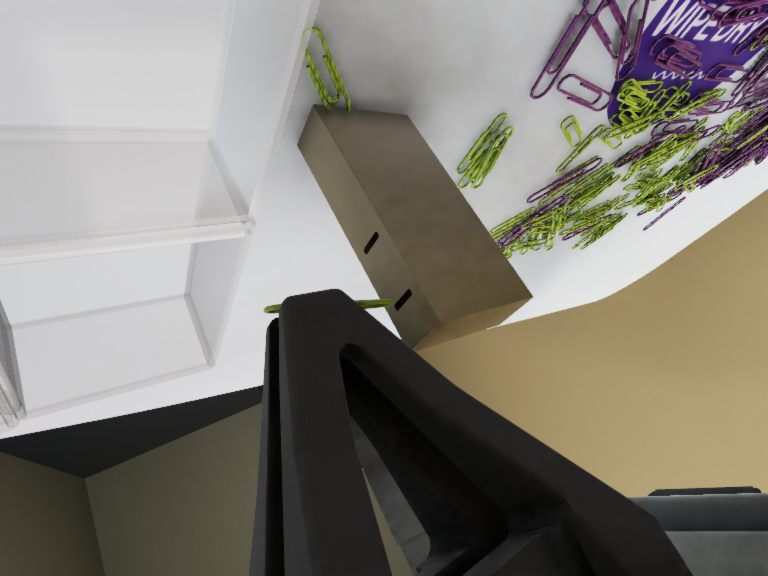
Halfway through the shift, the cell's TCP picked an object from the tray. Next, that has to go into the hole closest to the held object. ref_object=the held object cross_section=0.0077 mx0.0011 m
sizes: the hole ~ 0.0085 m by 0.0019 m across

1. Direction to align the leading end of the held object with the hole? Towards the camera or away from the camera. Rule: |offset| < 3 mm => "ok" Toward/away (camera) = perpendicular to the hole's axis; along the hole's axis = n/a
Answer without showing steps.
ok
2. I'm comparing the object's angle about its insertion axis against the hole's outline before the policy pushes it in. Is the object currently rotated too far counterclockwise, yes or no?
No.
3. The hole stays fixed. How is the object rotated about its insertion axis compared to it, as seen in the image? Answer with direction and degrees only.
clockwise 22 degrees
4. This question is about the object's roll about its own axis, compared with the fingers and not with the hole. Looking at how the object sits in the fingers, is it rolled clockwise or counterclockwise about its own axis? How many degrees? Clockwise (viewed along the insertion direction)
21 degrees clockwise
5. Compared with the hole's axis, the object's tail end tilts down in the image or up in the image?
up
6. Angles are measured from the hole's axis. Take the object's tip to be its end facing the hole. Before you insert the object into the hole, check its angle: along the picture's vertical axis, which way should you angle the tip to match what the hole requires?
Up
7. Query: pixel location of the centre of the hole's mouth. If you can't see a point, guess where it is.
(402, 300)
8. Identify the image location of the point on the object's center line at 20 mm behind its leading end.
(318, 306)
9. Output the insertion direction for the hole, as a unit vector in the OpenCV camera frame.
[0.78, -0.15, 0.61]
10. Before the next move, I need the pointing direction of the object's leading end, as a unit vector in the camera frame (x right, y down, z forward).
[0.82, -0.02, 0.57]
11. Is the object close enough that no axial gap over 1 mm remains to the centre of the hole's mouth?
no
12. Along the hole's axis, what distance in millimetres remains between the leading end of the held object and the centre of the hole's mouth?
4 mm
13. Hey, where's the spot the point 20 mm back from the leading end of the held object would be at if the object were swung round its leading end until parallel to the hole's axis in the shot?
(321, 318)
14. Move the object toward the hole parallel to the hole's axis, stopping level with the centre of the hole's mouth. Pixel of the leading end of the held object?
(403, 300)
